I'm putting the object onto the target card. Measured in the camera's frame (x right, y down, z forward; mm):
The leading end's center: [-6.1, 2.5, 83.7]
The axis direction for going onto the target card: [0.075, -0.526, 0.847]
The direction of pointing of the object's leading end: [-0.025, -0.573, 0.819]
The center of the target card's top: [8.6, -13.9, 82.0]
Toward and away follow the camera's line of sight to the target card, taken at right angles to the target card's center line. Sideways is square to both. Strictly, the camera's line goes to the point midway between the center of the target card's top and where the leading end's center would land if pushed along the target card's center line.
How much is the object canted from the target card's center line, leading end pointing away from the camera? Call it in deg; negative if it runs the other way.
-3
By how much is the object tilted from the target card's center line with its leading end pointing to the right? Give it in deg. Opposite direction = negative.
-6
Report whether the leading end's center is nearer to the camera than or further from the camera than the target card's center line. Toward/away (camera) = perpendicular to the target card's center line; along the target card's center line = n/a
Further
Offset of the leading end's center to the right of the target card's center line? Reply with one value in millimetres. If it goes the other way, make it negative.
-12.4
